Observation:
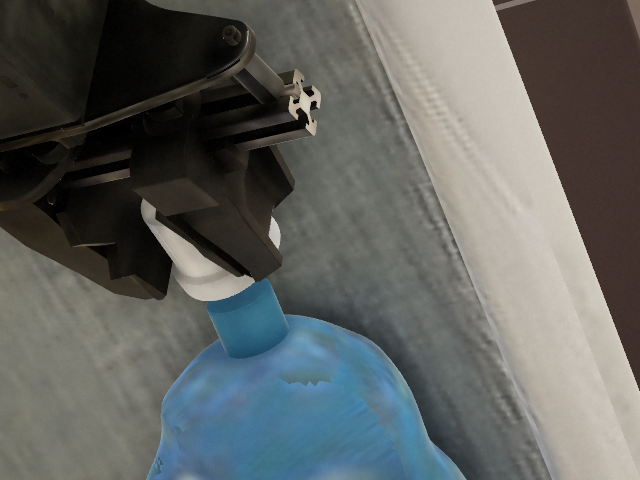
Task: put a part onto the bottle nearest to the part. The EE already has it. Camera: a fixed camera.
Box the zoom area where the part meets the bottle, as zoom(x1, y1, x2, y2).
zoom(140, 170, 320, 350)
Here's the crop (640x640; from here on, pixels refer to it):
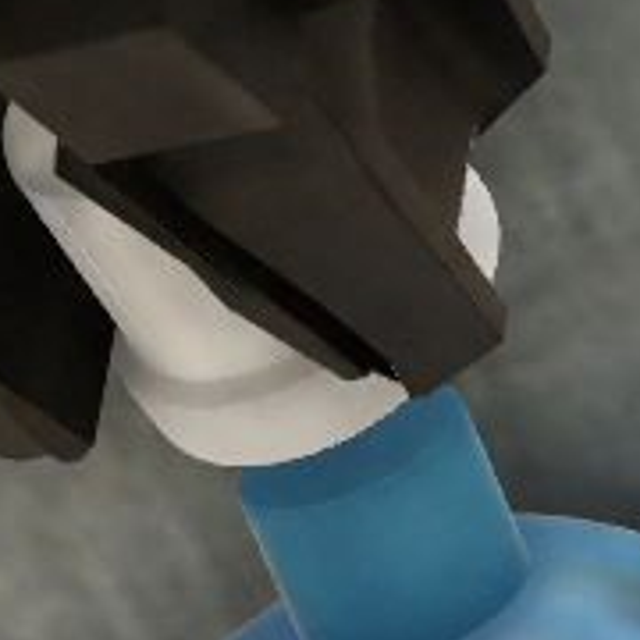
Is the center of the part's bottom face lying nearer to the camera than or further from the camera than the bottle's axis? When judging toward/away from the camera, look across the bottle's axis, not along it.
Further
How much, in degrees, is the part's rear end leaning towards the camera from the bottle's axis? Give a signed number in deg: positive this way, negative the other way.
14
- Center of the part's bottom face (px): (326, 312)
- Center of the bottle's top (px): (347, 441)
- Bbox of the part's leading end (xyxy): [152, 157, 503, 471]
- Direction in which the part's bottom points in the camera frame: [0.47, 0.64, 0.61]
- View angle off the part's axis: 54°
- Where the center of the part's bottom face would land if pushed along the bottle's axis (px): (372, 418)
